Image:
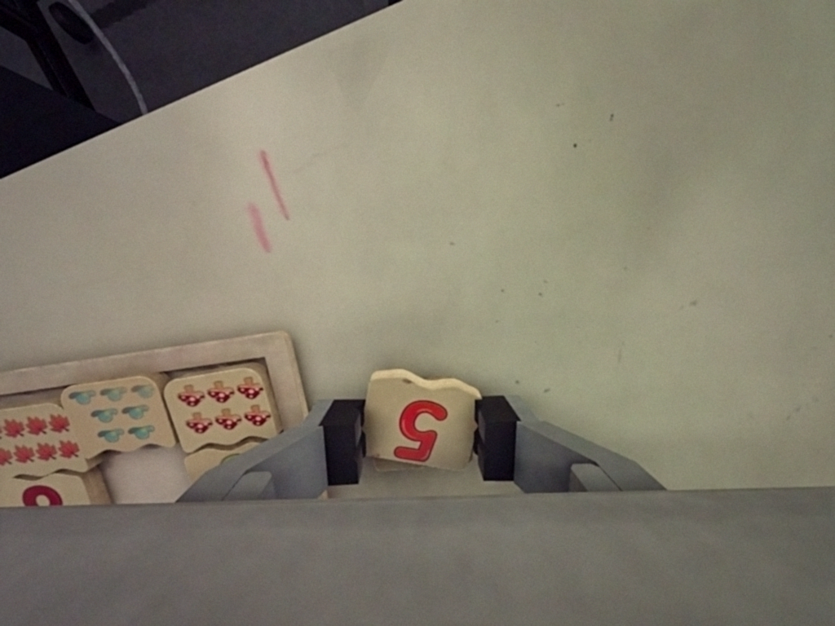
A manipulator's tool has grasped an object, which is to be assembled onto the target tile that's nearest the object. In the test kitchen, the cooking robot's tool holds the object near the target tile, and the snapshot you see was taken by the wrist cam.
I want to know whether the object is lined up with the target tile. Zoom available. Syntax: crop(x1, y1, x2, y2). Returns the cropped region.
crop(280, 290, 510, 520)
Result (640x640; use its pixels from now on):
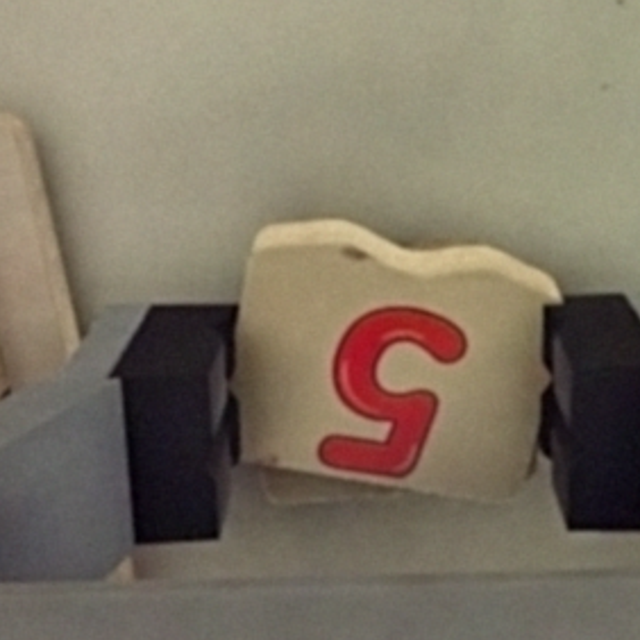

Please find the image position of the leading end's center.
x=390, y=343

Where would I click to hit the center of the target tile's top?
x=392, y=394

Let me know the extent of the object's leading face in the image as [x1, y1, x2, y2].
[223, 205, 563, 471]

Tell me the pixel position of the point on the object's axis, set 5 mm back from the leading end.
x=391, y=367

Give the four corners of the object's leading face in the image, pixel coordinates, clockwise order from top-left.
x=262, y=205, x=563, y=260, x=509, y=471, x=223, y=422

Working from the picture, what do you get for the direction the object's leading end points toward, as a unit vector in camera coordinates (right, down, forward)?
[-0.01, -0.18, 0.98]

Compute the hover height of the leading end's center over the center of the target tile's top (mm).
3.3

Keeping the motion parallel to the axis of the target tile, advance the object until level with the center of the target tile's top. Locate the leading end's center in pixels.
x=389, y=329

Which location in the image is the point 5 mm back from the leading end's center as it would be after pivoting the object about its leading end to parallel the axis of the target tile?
x=390, y=367

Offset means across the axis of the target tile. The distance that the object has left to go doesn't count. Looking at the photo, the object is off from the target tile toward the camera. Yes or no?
Yes

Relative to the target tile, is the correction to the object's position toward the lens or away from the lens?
Away from the lens

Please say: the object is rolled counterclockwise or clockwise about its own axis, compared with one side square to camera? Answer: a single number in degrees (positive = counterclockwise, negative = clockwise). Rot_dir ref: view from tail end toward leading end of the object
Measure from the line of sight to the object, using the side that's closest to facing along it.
-13

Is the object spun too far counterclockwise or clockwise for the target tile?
Clockwise

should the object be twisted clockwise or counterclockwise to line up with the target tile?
counterclockwise

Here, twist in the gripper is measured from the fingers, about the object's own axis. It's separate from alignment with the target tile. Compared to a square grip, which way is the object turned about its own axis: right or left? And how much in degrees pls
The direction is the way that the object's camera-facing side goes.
12° right
